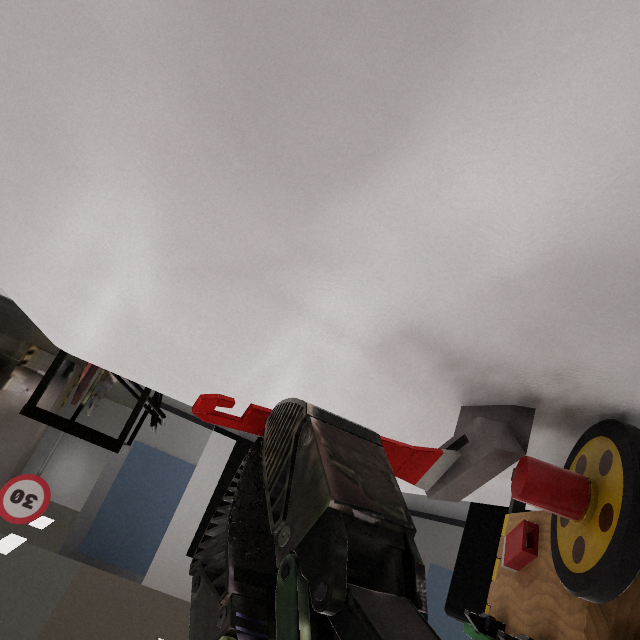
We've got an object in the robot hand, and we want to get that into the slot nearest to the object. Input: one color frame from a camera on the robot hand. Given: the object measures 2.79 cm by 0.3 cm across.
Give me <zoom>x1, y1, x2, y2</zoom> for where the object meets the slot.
<zoom>360, 380, 510, 530</zoom>
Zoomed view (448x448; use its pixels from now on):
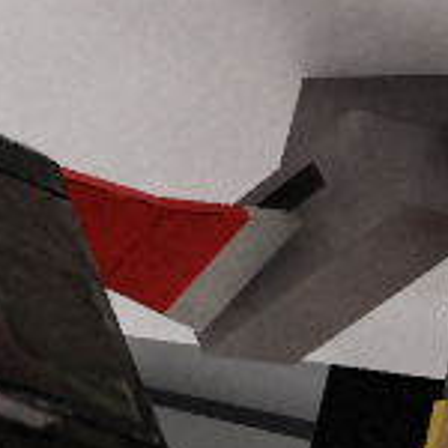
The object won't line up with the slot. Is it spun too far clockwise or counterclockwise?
It's spun 11° too far counterclockwise.
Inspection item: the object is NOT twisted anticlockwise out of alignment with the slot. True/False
False
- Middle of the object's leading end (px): [246, 273]
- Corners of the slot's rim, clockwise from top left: [194, 252], [313, 160], [325, 184], [205, 276]
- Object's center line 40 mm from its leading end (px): [85, 228]
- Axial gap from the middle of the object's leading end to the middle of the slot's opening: 0.0010 m
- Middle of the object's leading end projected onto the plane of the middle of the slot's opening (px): [250, 274]
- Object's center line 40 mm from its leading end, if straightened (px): [86, 246]
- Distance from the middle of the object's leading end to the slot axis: 0.0093 m
